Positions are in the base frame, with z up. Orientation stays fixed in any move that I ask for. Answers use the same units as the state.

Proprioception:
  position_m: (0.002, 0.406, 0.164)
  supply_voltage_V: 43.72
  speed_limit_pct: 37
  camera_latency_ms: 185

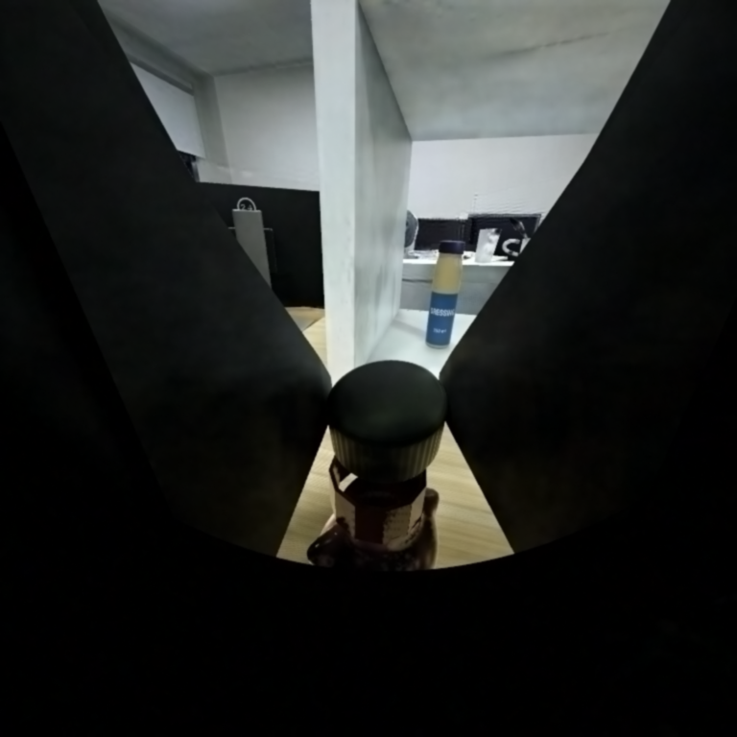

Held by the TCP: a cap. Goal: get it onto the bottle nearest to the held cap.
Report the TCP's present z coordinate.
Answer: 0.164

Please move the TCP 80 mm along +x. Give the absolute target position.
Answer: (0.082, 0.406, 0.164)

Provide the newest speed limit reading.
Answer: 37%

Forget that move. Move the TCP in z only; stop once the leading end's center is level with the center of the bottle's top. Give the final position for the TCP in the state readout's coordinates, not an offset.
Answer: (0.002, 0.406, 0.155)
